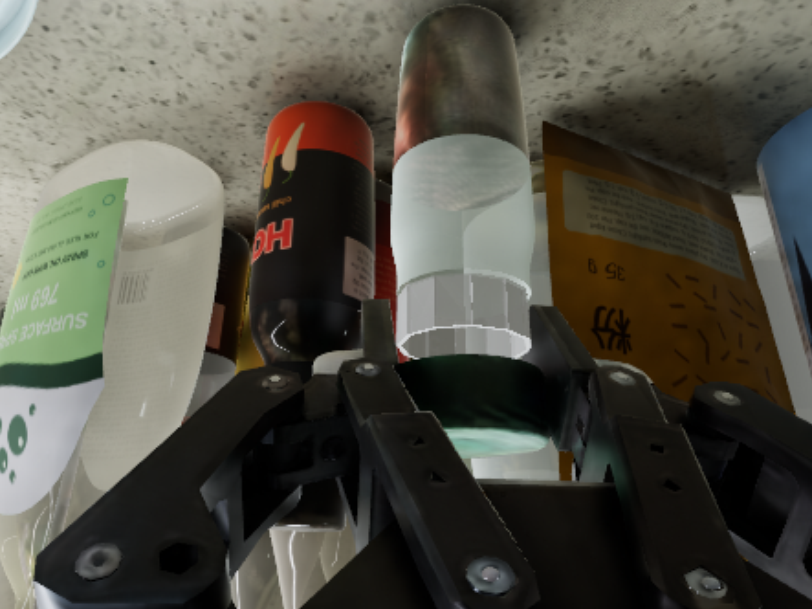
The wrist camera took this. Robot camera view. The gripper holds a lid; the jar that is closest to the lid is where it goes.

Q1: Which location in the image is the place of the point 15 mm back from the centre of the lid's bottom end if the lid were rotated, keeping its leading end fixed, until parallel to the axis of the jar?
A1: (462, 436)
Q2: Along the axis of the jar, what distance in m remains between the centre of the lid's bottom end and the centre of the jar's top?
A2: 0.0092 m
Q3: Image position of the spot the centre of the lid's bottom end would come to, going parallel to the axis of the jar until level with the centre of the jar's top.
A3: (460, 343)
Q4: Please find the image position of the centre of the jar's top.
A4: (463, 347)
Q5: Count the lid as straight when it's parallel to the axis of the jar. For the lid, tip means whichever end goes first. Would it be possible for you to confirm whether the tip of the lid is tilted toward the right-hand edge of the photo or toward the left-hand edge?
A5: It is tilted toward the left-hand edge.
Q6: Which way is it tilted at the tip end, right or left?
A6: left
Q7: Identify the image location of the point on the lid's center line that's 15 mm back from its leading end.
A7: (464, 436)
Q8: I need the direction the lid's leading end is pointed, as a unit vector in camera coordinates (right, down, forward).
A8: [0.02, -0.90, 0.43]
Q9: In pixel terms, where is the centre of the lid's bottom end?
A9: (461, 377)
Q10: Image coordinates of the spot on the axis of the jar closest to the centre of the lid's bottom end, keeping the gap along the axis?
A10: (464, 380)
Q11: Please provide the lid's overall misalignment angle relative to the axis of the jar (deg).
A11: 2 deg
